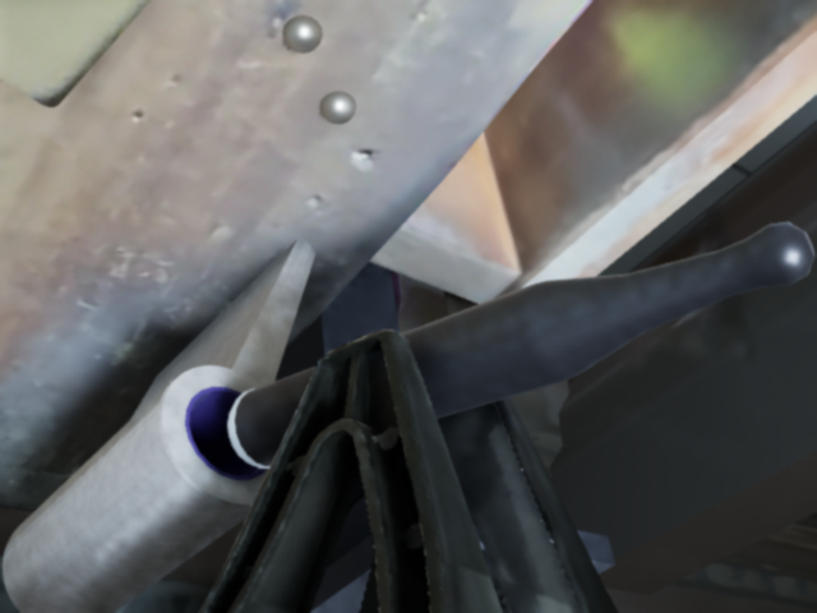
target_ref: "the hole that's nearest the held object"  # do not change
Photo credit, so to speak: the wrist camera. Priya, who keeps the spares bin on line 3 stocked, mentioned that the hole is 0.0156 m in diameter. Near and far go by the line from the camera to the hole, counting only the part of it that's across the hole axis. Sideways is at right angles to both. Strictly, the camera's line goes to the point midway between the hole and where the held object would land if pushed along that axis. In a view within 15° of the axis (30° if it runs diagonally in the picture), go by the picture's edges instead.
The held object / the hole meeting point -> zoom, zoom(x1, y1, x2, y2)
zoom(70, 190, 430, 550)
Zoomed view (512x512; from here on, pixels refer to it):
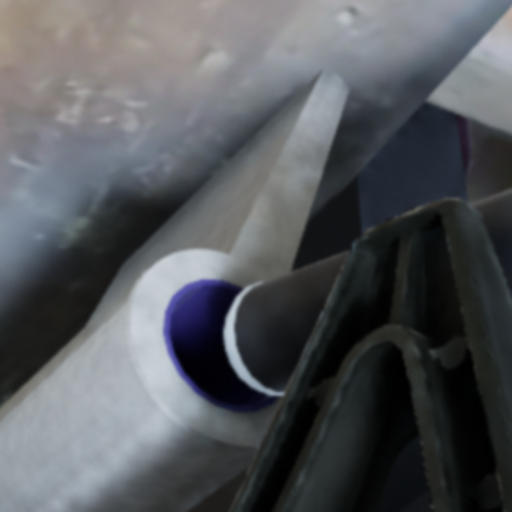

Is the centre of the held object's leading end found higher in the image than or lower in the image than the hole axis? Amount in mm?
Lower, 2.1 mm

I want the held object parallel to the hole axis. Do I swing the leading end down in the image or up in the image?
Down

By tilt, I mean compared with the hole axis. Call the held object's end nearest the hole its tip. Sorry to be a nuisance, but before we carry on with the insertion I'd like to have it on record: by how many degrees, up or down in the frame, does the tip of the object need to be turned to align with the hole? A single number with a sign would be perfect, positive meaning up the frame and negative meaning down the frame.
-13.8°
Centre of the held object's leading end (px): [258, 343]
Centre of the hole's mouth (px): [229, 344]
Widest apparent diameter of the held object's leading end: 105 px
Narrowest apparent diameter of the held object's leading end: 79 px
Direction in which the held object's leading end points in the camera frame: [-0.75, 0.30, 0.58]
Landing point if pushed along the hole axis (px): [237, 360]
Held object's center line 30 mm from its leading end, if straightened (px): [422, 210]
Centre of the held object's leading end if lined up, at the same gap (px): [249, 326]
